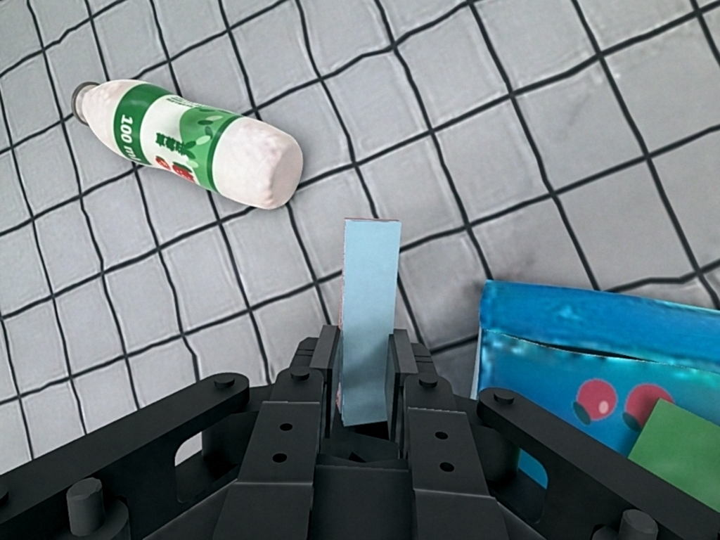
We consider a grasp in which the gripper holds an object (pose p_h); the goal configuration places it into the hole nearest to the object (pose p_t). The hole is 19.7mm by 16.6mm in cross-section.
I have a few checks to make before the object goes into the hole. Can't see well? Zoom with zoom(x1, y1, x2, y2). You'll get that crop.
zoom(230, 210, 510, 490)
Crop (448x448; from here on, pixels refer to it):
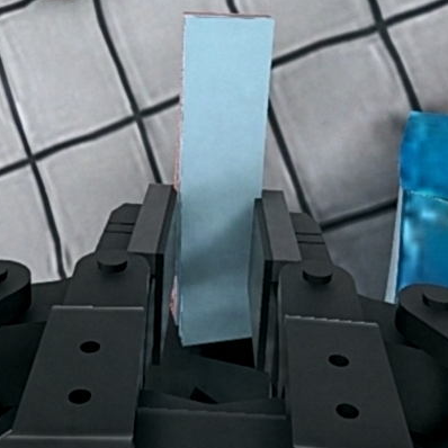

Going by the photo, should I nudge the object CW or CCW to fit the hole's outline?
Nudge it 30° CW.

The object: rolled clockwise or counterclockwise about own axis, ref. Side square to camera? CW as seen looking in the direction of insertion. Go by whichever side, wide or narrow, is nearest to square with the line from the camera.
counterclockwise

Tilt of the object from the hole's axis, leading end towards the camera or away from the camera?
away

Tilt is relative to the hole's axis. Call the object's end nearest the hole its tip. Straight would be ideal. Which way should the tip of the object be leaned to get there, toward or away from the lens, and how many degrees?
Toward the lens, 12°

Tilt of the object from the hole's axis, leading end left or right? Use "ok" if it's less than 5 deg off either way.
ok

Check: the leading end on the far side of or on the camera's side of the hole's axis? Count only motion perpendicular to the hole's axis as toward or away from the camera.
far side

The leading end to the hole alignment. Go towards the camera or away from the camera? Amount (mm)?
towards, 3.6 mm

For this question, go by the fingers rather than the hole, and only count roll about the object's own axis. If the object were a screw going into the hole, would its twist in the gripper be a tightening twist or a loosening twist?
It would be a loosening twist of 15 degrees.

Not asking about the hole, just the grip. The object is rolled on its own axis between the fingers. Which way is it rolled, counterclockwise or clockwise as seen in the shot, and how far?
Counterclockwise, 15°
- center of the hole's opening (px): (236, 342)
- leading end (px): (210, 318)
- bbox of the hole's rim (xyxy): [185, 316, 282, 372]
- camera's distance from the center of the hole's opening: 17.4 cm
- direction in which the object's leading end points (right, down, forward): [-0.05, 0.91, 0.41]
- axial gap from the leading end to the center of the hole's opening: 3.6 mm
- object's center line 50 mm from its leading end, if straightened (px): (225, 115)
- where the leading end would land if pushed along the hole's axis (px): (209, 331)
